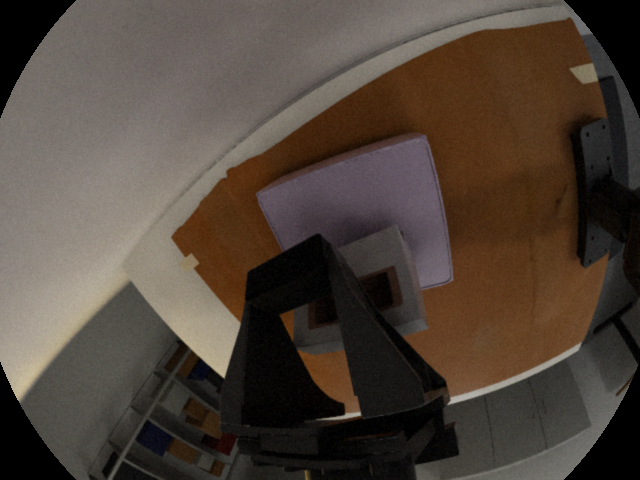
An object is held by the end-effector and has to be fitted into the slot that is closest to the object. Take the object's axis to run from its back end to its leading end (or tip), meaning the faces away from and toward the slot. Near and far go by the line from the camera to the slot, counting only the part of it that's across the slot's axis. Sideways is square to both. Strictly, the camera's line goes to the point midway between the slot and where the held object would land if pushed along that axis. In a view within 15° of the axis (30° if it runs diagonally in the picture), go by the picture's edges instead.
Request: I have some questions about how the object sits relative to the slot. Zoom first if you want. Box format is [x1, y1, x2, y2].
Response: [250, 170, 450, 370]
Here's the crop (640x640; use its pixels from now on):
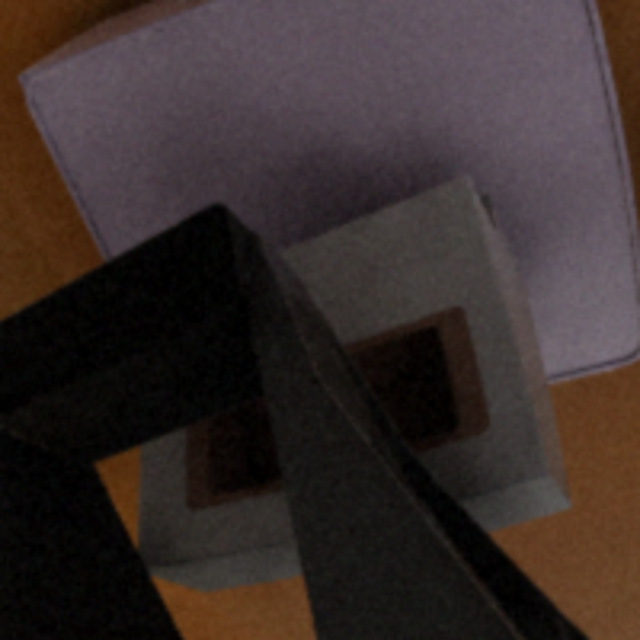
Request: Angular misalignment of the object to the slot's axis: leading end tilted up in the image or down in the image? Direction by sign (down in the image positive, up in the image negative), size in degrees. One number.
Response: -1
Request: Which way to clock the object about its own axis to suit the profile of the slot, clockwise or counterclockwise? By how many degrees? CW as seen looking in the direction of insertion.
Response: 5 degrees clockwise
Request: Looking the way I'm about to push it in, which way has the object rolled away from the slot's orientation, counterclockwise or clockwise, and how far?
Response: Counterclockwise, 5°.
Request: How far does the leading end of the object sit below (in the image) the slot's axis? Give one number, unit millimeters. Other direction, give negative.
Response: 9.3
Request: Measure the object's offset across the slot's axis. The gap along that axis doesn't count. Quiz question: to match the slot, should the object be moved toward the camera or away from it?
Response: Toward it
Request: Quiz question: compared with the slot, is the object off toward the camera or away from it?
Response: Away from it
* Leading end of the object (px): [188, 379]
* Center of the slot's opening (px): [321, 414]
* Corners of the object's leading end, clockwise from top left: [83, 381], [302, 277], [323, 374], [83, 470]
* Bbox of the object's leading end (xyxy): [83, 277, 323, 470]
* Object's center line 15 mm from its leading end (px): [135, 343]
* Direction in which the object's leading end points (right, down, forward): [0.55, 0.53, 0.65]
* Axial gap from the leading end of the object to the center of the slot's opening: 25.9 mm
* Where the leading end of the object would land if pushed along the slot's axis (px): [262, 429]
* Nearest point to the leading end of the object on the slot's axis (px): [252, 360]
